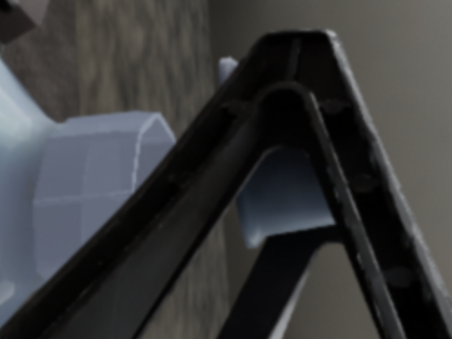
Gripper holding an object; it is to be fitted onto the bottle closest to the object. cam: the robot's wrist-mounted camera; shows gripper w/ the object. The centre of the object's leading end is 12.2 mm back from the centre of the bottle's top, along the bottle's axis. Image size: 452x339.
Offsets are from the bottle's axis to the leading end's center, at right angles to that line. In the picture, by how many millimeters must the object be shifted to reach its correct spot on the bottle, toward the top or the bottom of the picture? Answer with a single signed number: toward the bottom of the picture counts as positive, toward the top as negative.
+6 mm
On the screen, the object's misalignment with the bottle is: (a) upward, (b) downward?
(a) upward
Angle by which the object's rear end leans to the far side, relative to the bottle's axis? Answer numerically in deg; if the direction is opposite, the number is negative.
6
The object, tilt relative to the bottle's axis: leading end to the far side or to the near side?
Near side
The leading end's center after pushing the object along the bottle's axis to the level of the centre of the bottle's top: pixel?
(171, 157)
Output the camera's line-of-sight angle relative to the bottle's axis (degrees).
73°
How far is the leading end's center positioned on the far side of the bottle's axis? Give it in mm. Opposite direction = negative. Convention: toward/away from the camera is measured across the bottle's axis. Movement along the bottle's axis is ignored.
7
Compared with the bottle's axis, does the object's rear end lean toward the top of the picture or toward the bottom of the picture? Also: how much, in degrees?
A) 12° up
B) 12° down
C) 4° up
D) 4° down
C
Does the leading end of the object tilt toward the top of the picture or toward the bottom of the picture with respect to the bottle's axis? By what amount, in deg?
Down, 4°
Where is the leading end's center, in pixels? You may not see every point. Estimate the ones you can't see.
(235, 150)
